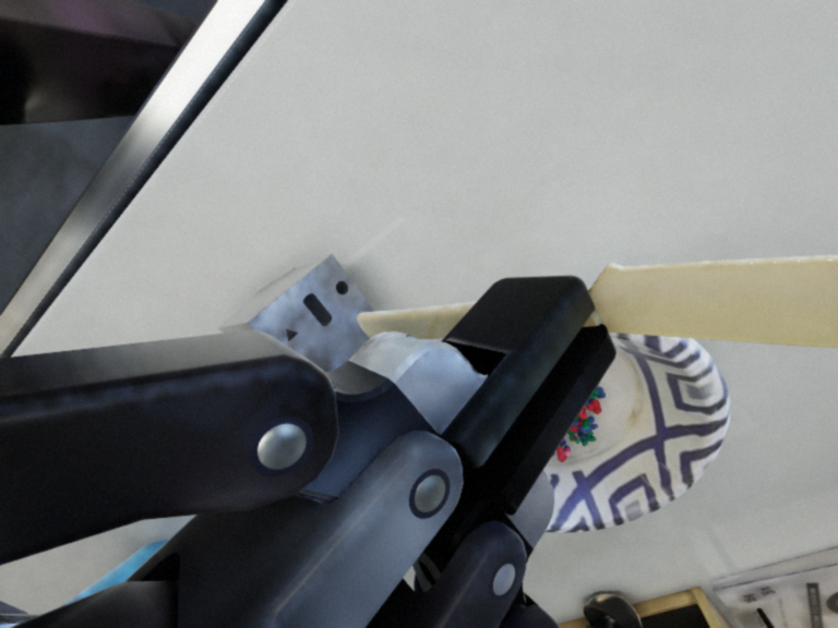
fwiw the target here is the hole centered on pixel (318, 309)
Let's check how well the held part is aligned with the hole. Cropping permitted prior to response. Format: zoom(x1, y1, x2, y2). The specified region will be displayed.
zoom(270, 250, 440, 420)
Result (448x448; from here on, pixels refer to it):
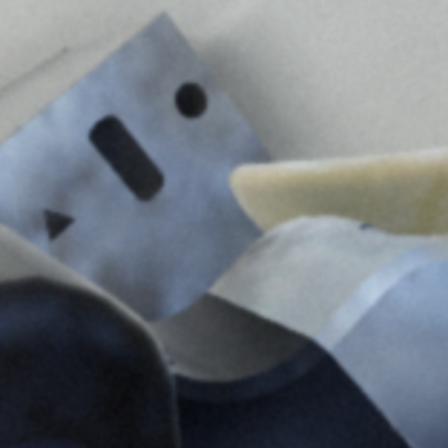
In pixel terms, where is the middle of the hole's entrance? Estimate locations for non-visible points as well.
(127, 158)
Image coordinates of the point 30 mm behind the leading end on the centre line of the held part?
(392, 198)
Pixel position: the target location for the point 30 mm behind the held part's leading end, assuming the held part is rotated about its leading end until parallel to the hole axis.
(394, 191)
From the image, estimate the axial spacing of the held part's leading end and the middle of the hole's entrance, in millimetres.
25.7 mm
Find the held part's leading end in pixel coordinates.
(248, 204)
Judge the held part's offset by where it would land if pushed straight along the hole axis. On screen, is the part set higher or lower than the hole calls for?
lower
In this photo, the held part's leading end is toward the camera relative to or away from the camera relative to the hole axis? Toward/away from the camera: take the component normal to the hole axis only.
away
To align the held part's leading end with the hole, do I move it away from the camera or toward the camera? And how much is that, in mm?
toward, 3.8 mm
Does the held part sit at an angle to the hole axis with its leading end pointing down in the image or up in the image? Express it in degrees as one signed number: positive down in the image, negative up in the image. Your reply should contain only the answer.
-1
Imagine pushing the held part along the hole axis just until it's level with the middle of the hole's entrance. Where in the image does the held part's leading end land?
(158, 212)
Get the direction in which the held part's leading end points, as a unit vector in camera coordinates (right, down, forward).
[-0.66, 0.05, 0.75]
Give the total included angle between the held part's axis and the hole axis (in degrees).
2 degrees
